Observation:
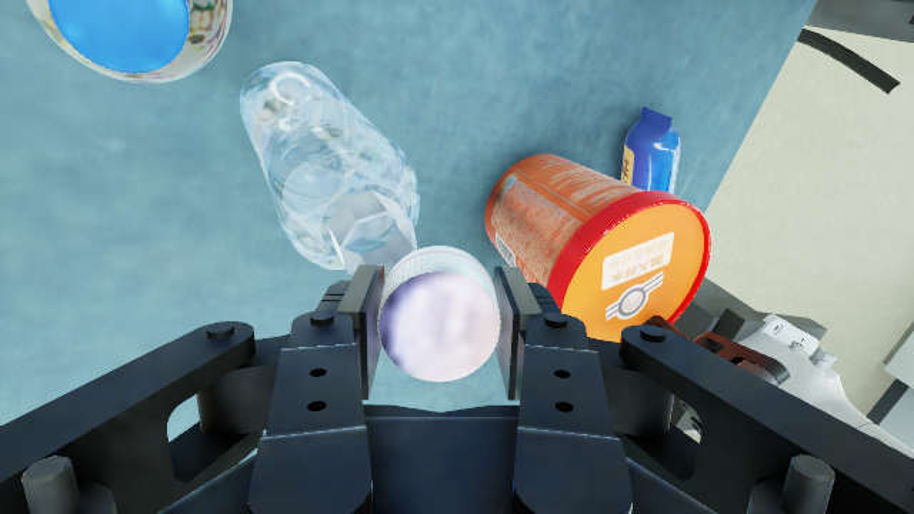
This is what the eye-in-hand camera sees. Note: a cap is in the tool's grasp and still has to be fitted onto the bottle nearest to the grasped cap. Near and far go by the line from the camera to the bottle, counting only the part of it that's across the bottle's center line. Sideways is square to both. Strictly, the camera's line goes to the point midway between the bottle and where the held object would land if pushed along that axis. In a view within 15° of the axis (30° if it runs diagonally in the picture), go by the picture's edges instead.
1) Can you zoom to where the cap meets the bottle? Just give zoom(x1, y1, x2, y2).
zoom(310, 120, 570, 380)
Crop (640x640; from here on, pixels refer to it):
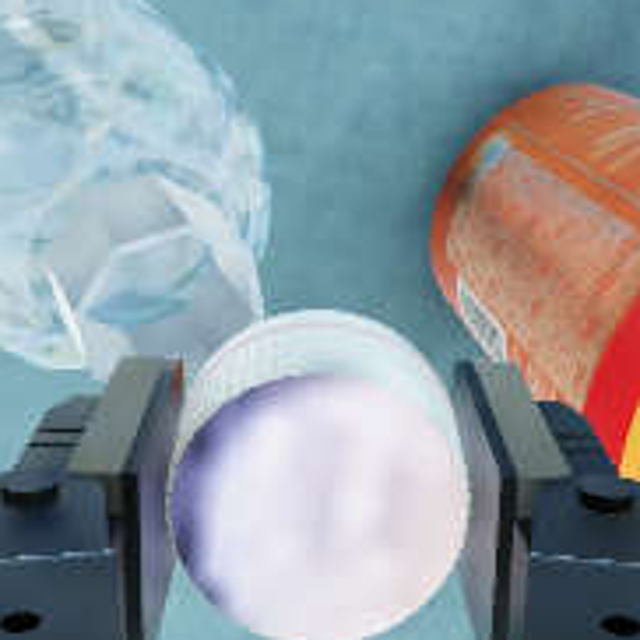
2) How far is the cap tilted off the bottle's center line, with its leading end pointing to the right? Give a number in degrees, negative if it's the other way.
+13
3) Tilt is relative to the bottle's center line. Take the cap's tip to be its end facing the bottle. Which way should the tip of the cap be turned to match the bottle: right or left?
Left
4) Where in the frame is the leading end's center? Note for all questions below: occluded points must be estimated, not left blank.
(318,442)
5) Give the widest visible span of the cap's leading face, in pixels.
276 px
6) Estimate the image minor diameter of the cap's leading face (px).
255 px
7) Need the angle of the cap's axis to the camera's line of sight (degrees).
22°
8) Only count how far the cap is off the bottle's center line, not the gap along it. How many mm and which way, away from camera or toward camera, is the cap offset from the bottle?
3.8 mm away from the camera.
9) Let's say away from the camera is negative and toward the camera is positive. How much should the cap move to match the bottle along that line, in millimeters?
+3.8 mm
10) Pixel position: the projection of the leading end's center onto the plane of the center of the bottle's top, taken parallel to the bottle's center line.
(223,309)
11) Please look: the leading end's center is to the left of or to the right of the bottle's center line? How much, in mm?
Right, 6.0 mm
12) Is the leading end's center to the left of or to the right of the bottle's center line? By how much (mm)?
Right, 6.0 mm
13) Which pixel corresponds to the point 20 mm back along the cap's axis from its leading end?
(318,515)
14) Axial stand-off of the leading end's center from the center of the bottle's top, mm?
33.2 mm
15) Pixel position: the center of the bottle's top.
(173,314)
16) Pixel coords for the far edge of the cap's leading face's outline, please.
(378,554)
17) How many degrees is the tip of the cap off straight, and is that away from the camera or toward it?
24°, away from the camera
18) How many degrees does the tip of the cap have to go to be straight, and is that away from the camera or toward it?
24°, toward the camera
